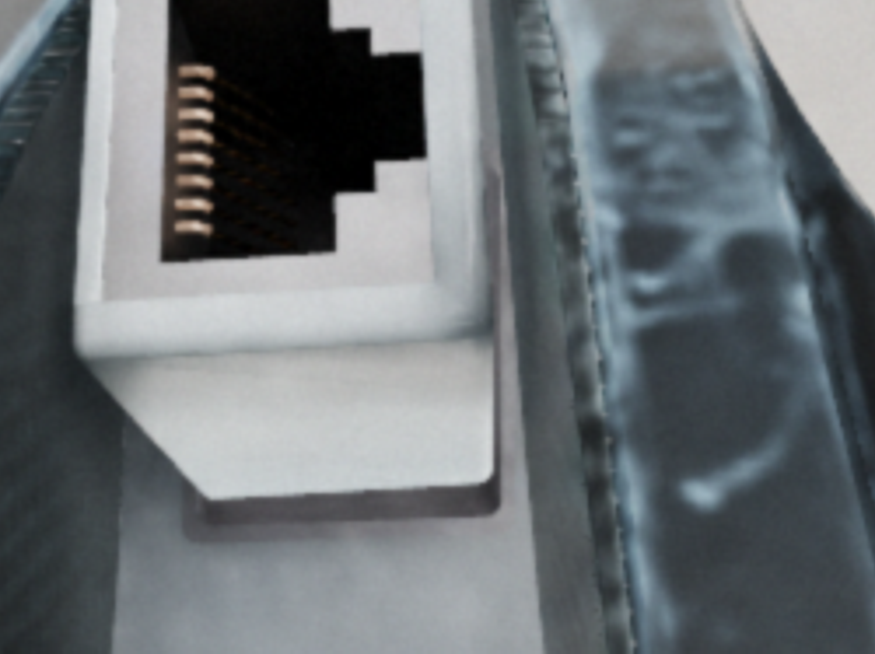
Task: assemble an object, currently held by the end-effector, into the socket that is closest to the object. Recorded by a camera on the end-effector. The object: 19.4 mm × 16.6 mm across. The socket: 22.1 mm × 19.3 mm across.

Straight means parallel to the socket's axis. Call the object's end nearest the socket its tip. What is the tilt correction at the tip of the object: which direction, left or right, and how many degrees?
Left, 7.8°
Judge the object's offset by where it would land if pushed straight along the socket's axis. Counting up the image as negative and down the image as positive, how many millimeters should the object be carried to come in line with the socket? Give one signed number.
+2.8 mm
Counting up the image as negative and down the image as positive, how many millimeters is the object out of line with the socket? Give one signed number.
-2.8 mm
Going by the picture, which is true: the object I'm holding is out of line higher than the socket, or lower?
higher
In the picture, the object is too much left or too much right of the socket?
Too much left
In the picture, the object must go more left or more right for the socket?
More right
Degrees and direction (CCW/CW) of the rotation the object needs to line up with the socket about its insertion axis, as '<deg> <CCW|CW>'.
2.0 CW
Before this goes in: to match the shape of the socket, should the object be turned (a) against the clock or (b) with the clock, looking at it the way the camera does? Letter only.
b
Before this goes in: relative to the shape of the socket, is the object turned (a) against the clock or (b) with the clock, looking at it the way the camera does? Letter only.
a
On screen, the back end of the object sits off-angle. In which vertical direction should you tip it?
Down
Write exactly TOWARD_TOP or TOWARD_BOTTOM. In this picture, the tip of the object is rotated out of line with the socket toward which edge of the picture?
TOWARD_BOTTOM
